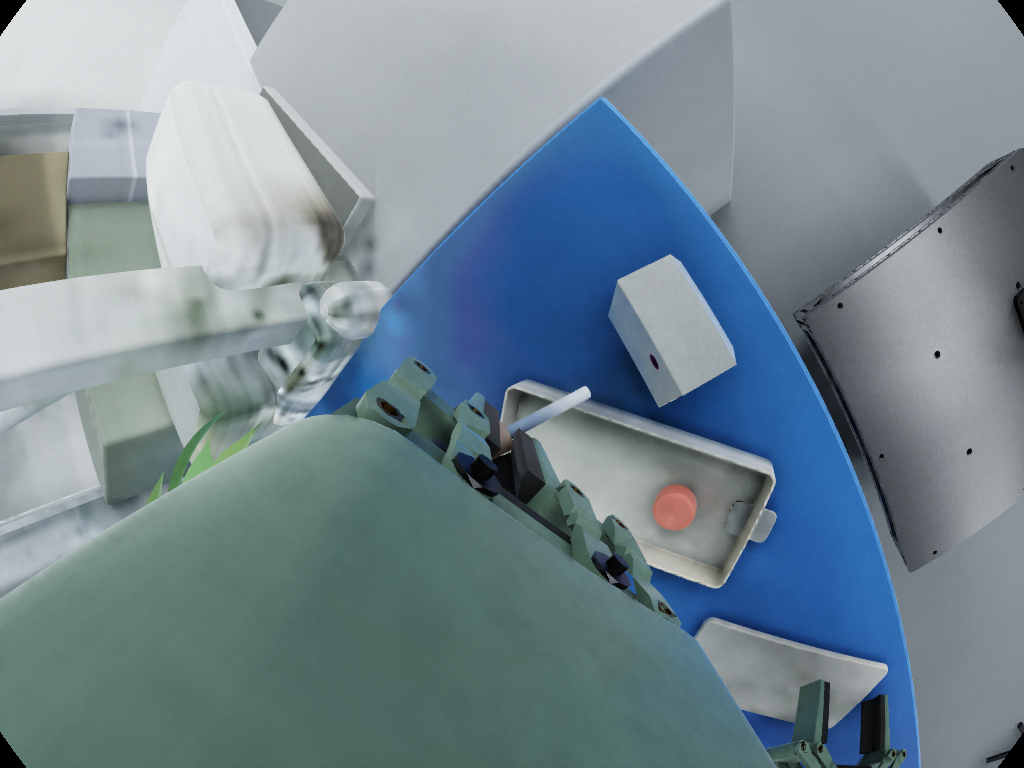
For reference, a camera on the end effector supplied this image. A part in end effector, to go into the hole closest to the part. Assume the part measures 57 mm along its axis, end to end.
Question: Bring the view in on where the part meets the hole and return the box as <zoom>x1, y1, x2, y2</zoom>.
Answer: <zoom>540, 300, 710, 470</zoom>
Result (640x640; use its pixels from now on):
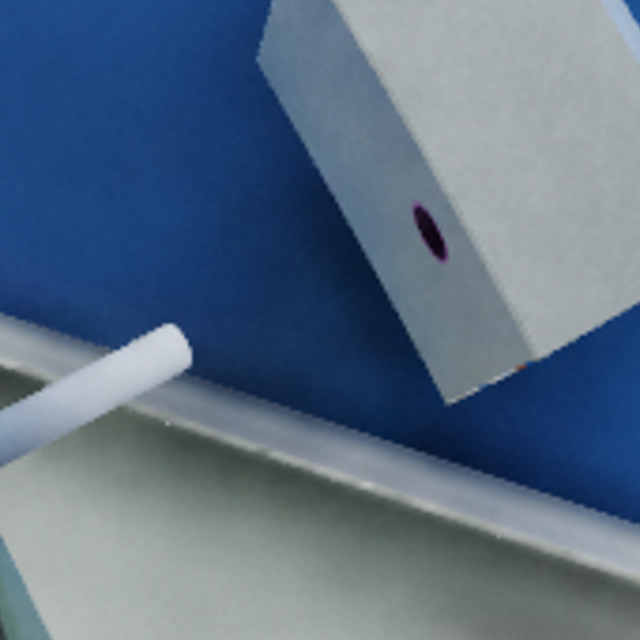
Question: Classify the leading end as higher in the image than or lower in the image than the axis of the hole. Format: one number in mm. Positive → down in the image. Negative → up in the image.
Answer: -2.2
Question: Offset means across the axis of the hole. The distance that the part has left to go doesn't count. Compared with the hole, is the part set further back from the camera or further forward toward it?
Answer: Further forward
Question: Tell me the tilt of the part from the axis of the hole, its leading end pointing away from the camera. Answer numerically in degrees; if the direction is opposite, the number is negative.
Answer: 13.2
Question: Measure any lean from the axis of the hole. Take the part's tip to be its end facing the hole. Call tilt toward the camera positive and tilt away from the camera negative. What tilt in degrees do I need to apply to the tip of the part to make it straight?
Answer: +13.2°
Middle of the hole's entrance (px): (430, 233)
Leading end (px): (182, 343)
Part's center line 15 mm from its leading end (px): (75, 400)
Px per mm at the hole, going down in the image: 8.0
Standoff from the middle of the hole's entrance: 34.7 mm
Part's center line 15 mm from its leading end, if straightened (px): (71, 401)
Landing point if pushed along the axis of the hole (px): (429, 212)
